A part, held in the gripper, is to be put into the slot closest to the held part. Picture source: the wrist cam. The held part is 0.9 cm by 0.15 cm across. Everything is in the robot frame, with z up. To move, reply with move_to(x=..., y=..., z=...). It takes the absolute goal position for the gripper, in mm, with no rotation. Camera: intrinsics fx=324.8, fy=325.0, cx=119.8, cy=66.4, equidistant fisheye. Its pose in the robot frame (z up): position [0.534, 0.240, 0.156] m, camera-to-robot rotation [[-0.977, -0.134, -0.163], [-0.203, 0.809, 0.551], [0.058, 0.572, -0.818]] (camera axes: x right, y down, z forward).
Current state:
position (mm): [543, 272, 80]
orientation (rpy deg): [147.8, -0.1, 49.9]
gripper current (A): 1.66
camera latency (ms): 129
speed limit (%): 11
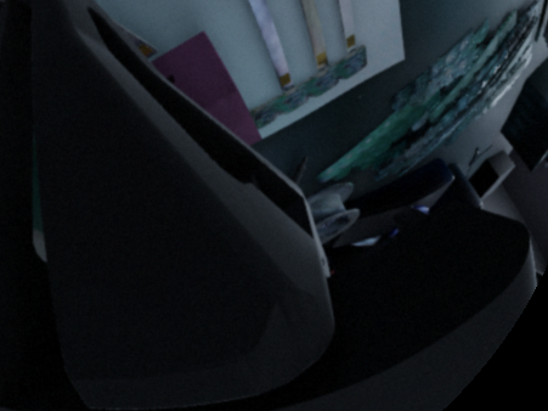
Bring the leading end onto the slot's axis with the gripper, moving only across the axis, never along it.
move_to(x=544, y=275, z=85)

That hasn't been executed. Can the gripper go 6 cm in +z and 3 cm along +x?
move_to(x=573, y=272, z=140)

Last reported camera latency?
129 ms
